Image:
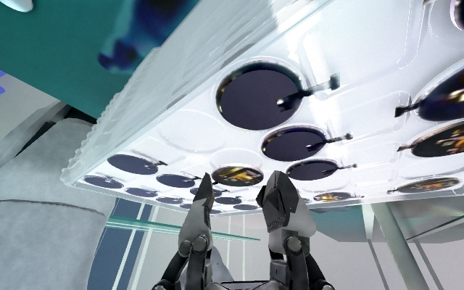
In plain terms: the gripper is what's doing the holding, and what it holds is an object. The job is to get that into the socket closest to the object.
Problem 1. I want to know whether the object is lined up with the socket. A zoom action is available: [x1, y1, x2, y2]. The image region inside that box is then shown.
[180, 110, 300, 230]
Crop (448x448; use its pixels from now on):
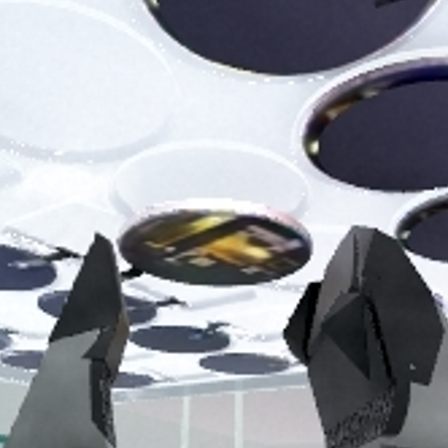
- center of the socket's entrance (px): (209,201)
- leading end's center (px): (214,242)
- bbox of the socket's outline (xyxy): [110, 148, 311, 241]
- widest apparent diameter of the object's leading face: 194 px
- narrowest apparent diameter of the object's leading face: 79 px
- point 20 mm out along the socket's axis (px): (207,280)
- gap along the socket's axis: 1.0 cm
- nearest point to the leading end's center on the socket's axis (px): (208,240)
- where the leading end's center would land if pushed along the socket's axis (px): (215,203)
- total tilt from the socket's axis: 0°
